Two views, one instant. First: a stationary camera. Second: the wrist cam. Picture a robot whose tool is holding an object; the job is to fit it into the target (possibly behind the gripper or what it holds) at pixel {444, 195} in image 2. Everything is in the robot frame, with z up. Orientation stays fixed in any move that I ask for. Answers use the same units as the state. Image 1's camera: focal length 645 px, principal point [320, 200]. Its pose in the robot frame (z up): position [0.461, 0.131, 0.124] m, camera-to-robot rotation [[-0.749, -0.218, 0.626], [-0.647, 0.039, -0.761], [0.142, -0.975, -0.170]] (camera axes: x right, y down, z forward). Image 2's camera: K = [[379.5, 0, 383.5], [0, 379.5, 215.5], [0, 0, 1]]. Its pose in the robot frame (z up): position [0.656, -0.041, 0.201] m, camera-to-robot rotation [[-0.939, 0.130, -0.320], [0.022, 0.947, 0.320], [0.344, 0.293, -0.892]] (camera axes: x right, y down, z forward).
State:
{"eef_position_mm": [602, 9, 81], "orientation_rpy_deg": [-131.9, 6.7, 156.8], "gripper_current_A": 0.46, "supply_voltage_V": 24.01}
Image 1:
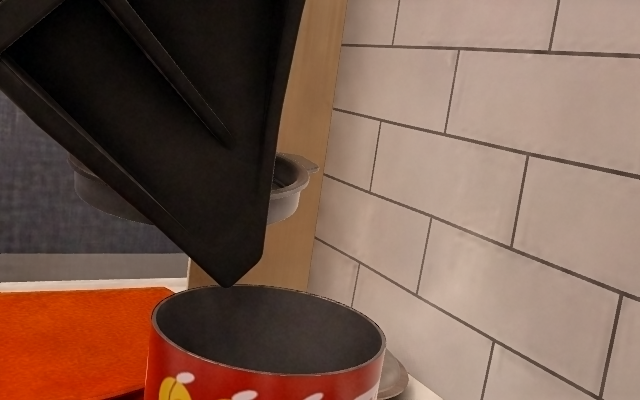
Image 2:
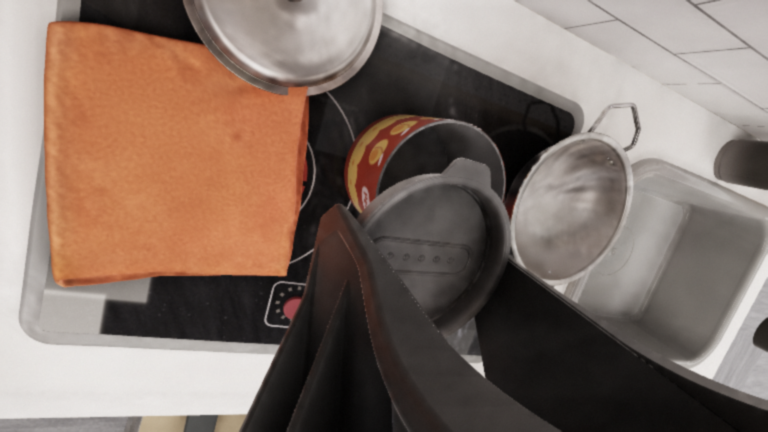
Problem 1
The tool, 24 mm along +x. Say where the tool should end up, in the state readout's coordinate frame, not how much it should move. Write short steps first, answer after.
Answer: Now at [602, 9, 81]
Move by [24, 0, 0]
x: 602 + 24 = 626
y: 9 + 0 = 9
z: 81 + 0 = 81
Answer: [626, 9, 81]
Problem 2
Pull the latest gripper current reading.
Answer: 0.46 A
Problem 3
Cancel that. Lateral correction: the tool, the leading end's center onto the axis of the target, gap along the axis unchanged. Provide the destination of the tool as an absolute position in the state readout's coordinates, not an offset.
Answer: [575, -2, 81]
